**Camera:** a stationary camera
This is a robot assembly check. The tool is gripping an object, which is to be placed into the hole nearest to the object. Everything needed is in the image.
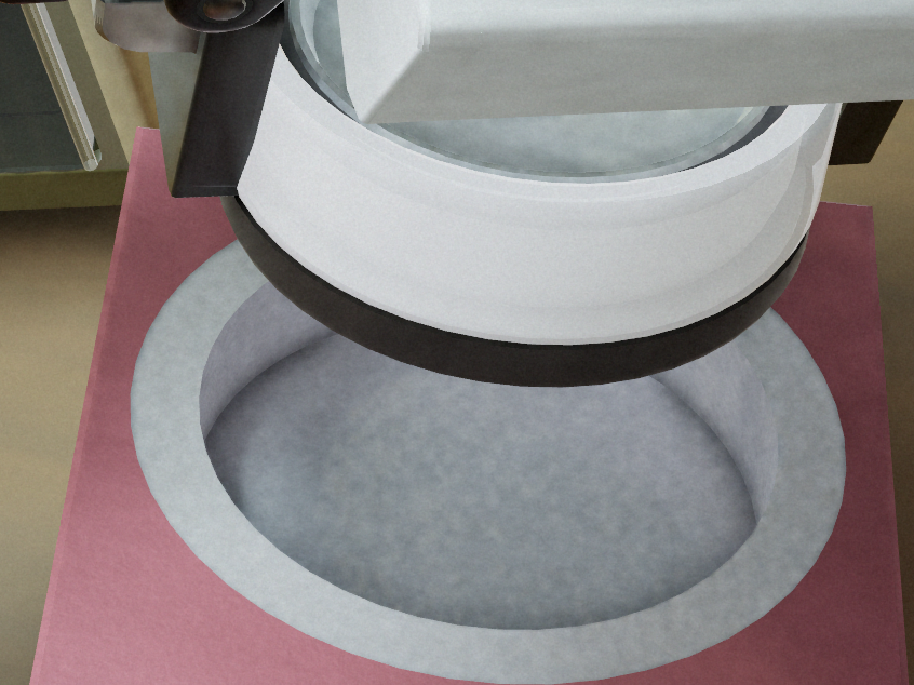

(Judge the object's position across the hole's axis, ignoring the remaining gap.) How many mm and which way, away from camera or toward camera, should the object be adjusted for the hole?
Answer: 3.5 mm toward the camera.
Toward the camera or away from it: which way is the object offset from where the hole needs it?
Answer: Away
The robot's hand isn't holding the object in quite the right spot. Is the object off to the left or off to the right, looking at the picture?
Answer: It's off to the left.
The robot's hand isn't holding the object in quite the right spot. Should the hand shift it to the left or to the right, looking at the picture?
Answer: It should shift it to the right.
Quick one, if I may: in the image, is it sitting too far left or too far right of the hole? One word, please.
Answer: left
